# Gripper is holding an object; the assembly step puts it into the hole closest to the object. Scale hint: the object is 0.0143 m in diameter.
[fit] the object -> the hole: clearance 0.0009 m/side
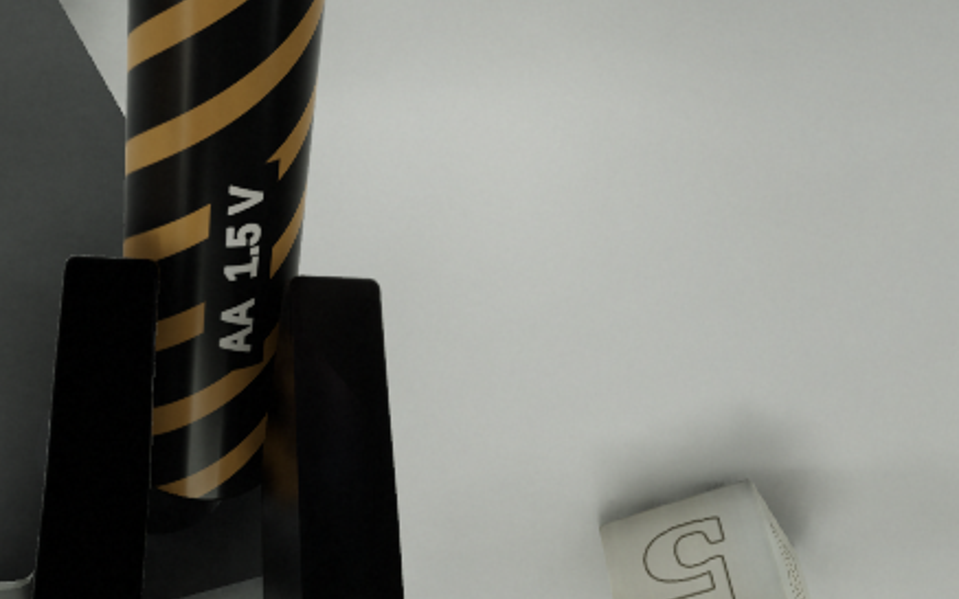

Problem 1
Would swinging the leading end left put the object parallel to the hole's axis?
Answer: yes

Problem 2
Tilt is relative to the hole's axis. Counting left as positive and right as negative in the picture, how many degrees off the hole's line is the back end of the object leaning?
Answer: 11°

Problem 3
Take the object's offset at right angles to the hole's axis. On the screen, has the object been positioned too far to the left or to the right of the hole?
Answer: It has been positioned too far to the right.

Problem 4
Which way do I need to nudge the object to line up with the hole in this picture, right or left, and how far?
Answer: Left, 4.7 mm

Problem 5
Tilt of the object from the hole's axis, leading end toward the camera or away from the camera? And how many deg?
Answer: toward, 8 deg

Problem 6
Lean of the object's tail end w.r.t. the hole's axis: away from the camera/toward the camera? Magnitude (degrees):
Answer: away, 8 deg

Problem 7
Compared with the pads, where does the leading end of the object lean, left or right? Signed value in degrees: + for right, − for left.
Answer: 2

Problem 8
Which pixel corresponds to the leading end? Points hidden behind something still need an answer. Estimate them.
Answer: (200, 448)

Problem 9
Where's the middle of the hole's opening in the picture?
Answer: (142, 458)

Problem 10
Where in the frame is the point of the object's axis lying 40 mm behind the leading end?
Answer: (223, 48)

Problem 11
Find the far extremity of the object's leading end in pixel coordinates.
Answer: (216, 397)

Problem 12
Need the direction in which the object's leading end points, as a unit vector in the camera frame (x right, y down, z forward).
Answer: [-0.01, 0.84, 0.55]

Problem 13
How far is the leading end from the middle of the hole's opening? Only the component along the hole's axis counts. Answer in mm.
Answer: 3.1 mm

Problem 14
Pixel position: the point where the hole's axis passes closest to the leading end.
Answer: (148, 437)

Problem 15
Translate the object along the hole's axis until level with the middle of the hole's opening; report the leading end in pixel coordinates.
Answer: (193, 468)

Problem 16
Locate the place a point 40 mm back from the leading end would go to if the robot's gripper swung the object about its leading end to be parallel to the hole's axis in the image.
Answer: (311, 106)
